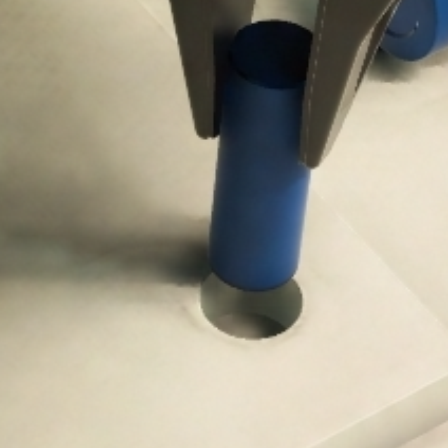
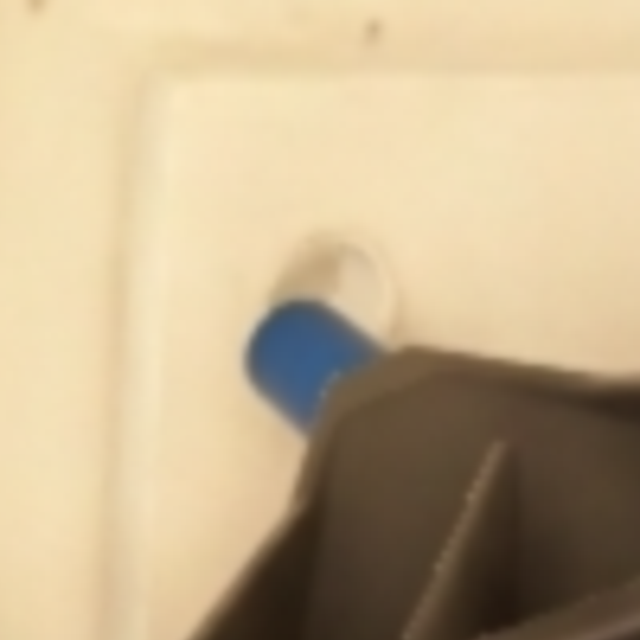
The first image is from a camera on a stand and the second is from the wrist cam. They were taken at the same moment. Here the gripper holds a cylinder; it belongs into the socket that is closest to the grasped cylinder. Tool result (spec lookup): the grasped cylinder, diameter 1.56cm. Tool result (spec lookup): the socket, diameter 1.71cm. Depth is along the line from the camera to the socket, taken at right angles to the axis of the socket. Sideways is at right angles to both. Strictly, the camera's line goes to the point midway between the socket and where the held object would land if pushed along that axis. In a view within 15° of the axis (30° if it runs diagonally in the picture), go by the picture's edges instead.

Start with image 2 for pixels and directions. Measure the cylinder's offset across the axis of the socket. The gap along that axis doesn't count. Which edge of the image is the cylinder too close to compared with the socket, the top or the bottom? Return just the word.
bottom

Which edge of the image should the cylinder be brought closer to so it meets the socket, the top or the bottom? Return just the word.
top
